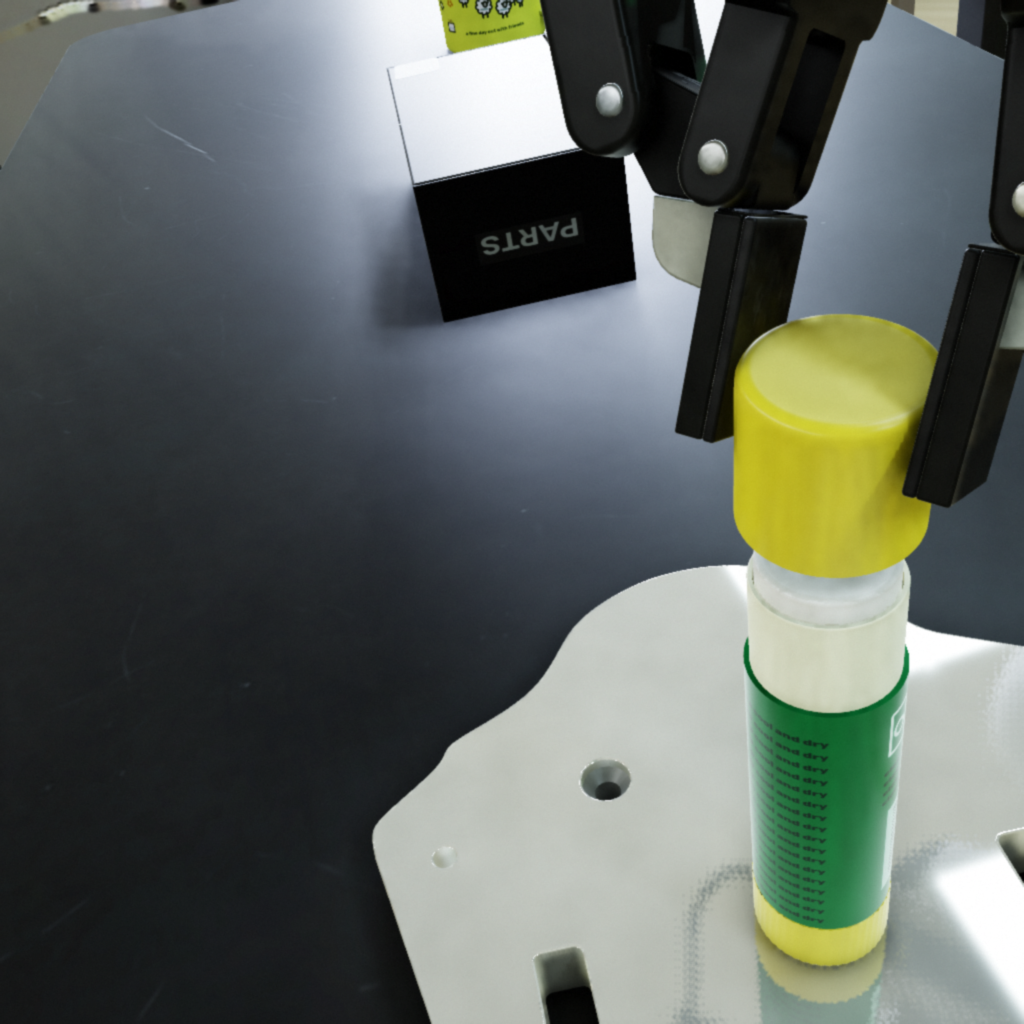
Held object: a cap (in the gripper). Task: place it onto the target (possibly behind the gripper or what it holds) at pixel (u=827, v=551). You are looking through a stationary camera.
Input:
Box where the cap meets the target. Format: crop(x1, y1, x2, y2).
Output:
crop(634, 300, 1024, 690)
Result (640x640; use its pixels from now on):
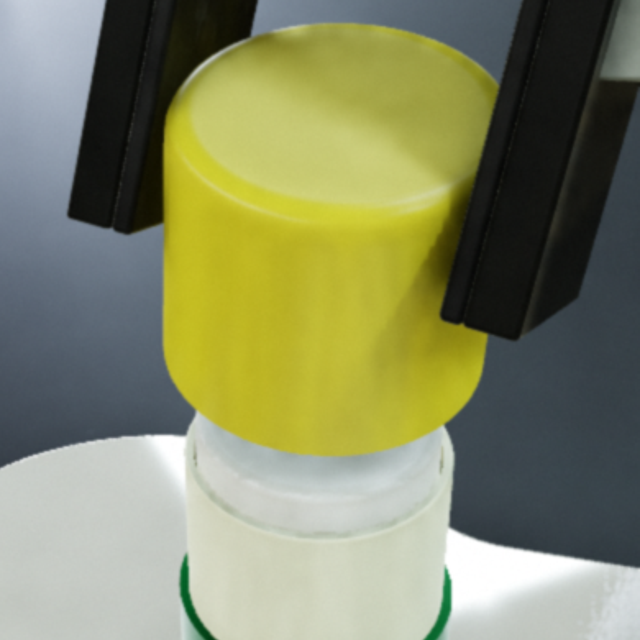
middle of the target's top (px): (316, 412)
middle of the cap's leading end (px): (320, 345)
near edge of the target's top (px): (315, 496)
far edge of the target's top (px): (318, 337)
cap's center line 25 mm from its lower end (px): (334, 149)
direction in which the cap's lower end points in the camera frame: [0.14, 0.72, 0.68]
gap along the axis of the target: 7 mm
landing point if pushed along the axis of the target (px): (319, 397)
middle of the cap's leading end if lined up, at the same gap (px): (317, 360)
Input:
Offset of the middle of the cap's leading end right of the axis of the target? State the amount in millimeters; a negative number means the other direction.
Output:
0
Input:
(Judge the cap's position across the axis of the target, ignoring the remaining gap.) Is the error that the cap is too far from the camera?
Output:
Yes
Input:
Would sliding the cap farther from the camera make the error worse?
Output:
Yes
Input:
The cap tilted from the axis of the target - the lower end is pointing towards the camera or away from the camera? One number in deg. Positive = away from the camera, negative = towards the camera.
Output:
4
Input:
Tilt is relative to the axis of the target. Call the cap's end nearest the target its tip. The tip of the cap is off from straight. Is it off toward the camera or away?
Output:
away
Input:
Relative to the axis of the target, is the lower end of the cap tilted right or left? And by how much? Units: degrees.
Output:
left, 2°
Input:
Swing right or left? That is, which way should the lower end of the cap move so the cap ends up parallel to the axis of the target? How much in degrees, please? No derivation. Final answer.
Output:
right, 2°
